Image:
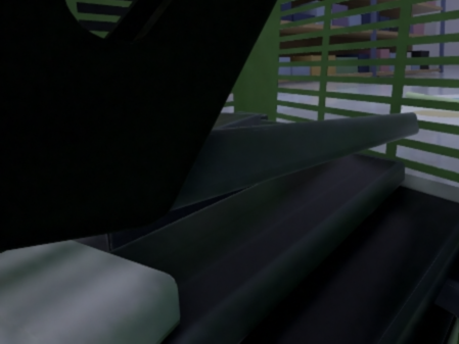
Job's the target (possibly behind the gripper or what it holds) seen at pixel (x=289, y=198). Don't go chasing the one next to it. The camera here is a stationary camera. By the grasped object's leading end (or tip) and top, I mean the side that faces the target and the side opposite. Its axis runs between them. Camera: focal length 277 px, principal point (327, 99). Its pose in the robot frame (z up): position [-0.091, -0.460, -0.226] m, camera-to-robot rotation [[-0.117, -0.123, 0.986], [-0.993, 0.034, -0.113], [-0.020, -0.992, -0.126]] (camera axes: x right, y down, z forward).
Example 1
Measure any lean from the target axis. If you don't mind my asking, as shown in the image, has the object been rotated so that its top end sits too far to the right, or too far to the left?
Its top end sits 5° too far to the left.

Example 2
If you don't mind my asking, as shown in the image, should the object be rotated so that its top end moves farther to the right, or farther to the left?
Its top end should move 5° farther to the right.

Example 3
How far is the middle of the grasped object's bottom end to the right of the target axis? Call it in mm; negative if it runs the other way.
5

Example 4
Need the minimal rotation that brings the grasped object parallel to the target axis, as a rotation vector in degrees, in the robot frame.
[5, -14, 0]

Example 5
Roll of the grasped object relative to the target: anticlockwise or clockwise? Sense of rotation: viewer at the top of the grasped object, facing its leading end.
anticlockwise

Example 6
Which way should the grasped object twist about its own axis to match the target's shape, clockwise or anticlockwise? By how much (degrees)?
2° clockwise

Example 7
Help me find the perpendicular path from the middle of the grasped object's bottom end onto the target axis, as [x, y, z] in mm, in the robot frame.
[2.2, 5.1, 0.0]

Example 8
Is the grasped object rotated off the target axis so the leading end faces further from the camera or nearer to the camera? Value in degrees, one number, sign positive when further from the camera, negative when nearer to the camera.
-14

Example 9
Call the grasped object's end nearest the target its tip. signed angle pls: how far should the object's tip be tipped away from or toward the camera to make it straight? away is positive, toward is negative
+14°

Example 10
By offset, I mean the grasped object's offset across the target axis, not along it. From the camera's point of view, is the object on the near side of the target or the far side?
The near side.

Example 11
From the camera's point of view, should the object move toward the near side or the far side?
Toward the far side.

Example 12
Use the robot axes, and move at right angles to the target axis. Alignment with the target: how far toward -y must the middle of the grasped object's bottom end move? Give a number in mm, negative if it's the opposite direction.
-5

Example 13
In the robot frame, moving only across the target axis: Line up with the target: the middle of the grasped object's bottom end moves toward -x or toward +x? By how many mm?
2 mm +x

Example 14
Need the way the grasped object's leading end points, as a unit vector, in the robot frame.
[-0.24, -0.09, -0.97]

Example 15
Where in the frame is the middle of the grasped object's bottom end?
(307, 156)

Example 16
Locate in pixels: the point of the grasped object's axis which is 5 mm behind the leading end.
(305, 137)

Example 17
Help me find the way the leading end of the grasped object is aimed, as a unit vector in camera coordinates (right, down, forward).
[0.14, 0.98, -0.11]

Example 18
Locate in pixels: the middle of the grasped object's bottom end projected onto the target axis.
(287, 155)

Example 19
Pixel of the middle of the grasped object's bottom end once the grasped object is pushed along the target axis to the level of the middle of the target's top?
(309, 200)
